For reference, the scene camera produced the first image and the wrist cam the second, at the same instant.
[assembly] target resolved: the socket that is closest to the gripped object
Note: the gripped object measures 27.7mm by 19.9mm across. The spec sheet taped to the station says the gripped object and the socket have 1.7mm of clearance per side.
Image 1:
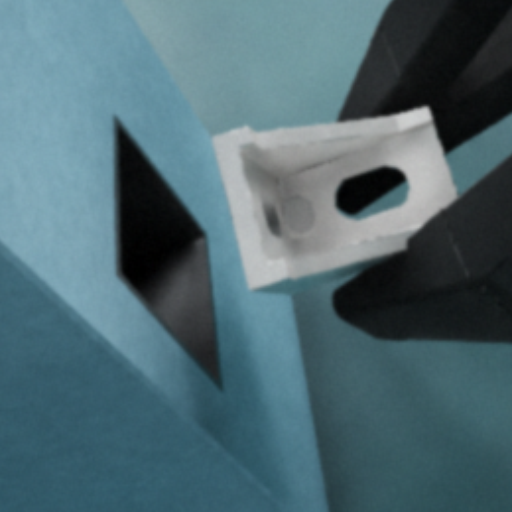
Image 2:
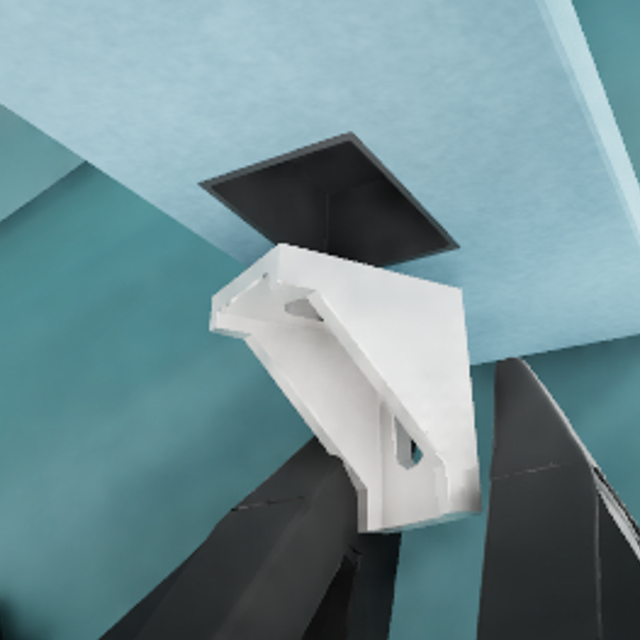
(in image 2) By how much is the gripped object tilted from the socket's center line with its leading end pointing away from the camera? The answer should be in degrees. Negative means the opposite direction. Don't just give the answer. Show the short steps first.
Leading end at [337, 293]
20 mm back along its center line: [337, 450]
If it were straight, that would be at [332, 449]
The difference has a component of 1.1 px away from the camera
At about 2.04 px/mm, that's 1.1 / 2.04 = 0.5 mm
Its rear end leans asin(0.5 / 20) = 1° that way, so its leading end points toward the camera
Answer: -1

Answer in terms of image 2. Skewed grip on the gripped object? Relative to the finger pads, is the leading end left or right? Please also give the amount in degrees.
0°

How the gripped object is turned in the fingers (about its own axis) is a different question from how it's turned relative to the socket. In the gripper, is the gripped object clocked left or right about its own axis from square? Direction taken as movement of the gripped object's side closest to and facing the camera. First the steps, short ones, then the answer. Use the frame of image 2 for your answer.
Across its leading end, its midline runs from [243, 271] to [417, 312]
Square in the fingers, that would run from [276, 255] to [385, 324]
So it's rolled about 26° left
Answer: left

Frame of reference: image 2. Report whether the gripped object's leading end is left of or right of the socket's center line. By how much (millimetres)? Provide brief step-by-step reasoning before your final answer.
Leading end at [337, 293], socket at [337, 219]
Gap along the axis ≈ 12.1 mm
Pushed straight in, it lands at [339, 217]
Its miss has a component of 1.8 px right
Scale that way ≈ 6.89 px/mm
Offset = 1.8 / 6.89 = 0.3 mm
Answer: right, 0.3 mm

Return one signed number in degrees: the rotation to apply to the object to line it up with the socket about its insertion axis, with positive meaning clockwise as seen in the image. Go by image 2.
27

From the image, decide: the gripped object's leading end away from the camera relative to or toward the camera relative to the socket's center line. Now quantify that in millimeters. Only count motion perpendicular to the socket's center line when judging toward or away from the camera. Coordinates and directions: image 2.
toward, 0.5 mm

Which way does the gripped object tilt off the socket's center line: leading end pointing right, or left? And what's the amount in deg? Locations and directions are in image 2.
left, 2°

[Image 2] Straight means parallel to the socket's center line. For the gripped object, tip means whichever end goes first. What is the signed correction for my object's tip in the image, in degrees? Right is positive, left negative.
2°
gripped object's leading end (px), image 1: [252, 221]
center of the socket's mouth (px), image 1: [169, 253]
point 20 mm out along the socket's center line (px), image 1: [309, 206]
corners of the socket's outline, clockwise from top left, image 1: [117, 120], [204, 235], [219, 381], [121, 277]
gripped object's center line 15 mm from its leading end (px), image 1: [359, 186]
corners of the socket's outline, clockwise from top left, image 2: [204, 187], [354, 138], [451, 245], [325, 278]
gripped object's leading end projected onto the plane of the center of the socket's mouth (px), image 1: [168, 249]
